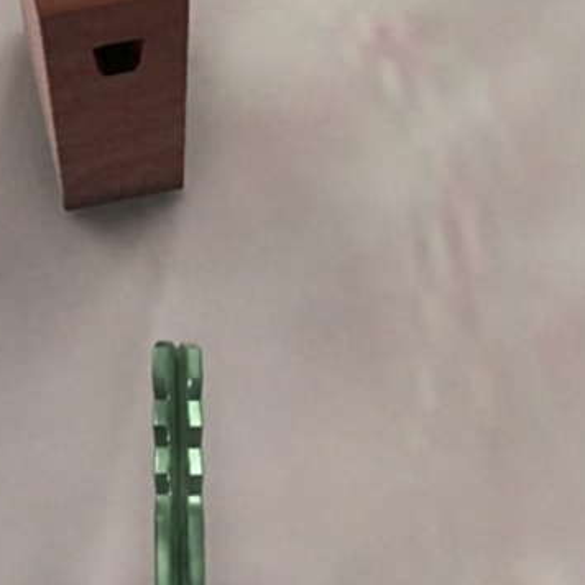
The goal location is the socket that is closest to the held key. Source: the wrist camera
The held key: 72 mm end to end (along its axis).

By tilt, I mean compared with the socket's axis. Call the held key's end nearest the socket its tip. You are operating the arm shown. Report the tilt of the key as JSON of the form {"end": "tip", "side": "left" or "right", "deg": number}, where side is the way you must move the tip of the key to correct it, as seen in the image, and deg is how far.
{"end": "tip", "side": "left", "deg": 13}
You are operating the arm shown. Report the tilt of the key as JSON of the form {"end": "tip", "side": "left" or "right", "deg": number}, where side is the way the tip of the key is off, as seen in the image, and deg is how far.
{"end": "tip", "side": "right", "deg": 13}
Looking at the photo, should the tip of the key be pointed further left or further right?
It should be pointed further left.
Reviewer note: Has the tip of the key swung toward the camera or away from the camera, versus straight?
The tip has swung 23° toward the camera.
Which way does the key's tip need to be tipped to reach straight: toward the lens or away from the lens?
Away from the lens, by 23°.
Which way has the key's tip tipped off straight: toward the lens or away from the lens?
Toward the lens, by 23°.
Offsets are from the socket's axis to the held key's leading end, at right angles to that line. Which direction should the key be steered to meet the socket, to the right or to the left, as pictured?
It should be steered to the right.
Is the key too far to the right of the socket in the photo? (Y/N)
N
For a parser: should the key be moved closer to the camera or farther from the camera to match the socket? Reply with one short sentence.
It should be moved farther from the camera.
